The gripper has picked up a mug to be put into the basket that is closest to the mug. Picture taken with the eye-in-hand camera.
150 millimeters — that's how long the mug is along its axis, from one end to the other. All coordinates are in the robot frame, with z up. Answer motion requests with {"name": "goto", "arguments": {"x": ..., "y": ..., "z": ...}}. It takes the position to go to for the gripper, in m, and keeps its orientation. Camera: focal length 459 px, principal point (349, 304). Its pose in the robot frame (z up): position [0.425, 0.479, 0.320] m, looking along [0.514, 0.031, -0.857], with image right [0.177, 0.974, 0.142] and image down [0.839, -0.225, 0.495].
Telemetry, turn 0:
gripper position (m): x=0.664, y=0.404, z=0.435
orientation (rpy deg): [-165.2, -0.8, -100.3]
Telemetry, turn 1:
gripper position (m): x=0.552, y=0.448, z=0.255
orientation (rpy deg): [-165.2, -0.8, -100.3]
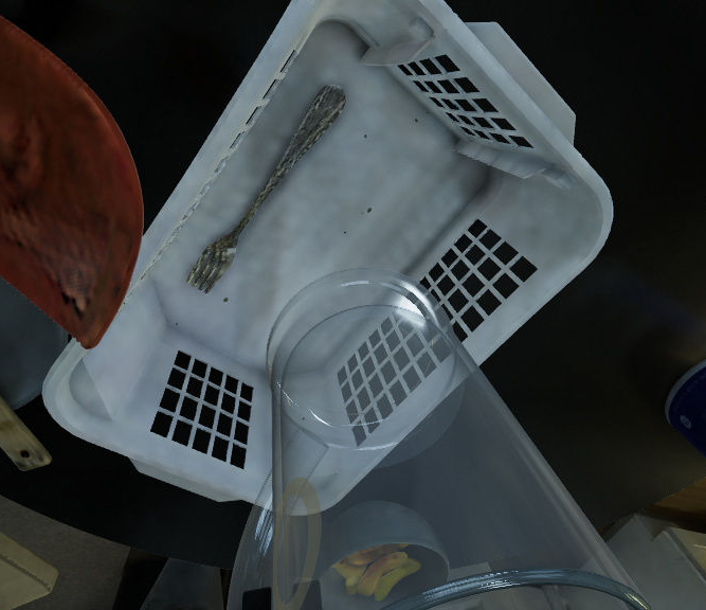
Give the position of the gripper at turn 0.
x=0.664, y=0.404, z=0.435
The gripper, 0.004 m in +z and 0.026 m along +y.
{"name": "goto", "arguments": {"x": 0.552, "y": 0.474, "z": 0.259}}
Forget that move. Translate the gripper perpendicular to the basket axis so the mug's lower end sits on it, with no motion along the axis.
{"name": "goto", "arguments": {"x": 0.540, "y": 0.436, "z": 0.255}}
